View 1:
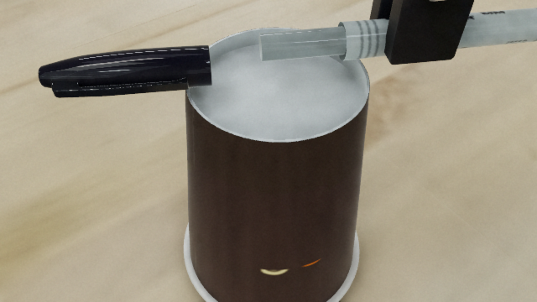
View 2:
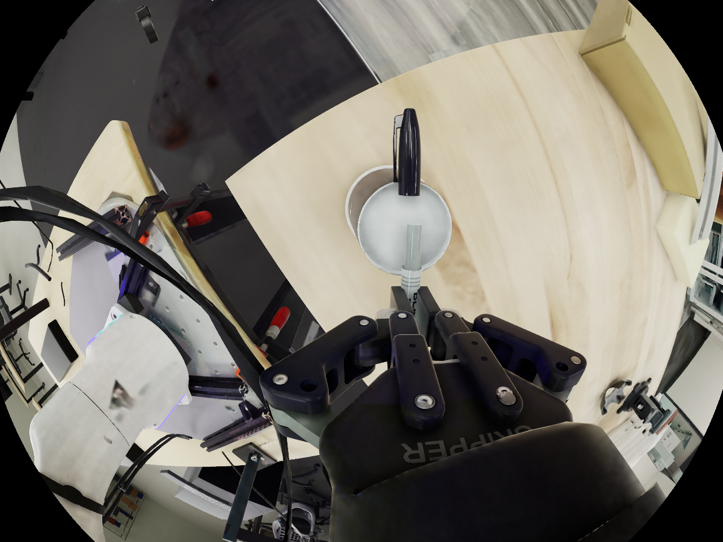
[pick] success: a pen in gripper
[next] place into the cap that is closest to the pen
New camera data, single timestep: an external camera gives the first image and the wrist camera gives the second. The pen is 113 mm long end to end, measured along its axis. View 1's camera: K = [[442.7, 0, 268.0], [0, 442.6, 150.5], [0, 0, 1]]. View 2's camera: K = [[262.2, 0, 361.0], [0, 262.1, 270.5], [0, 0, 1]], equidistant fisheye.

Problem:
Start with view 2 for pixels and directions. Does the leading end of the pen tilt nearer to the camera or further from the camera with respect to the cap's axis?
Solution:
further
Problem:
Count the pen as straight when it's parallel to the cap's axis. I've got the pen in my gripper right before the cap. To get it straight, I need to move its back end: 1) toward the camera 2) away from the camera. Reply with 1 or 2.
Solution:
2
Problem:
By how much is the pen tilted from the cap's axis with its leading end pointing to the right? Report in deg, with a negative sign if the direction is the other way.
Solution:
0
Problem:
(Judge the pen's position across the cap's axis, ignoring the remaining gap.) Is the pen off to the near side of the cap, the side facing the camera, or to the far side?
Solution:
near
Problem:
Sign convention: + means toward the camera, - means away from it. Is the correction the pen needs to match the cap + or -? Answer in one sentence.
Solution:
The correction is -.
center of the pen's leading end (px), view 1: (260, 47)
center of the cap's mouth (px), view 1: (210, 65)
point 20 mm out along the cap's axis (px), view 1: (273, 61)
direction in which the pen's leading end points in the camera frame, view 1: [-0.99, 0.10, -0.08]
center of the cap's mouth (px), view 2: (409, 195)
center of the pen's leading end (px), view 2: (414, 224)
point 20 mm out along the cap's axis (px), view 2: (407, 228)
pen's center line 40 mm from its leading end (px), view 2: (410, 288)
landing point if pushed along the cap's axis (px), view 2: (415, 196)
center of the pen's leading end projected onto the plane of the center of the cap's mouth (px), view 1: (209, 50)
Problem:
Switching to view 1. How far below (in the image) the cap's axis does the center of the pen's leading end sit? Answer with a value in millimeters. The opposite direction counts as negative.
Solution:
-4.6
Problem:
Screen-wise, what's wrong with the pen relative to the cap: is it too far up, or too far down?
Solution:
It's too far up on the screen.
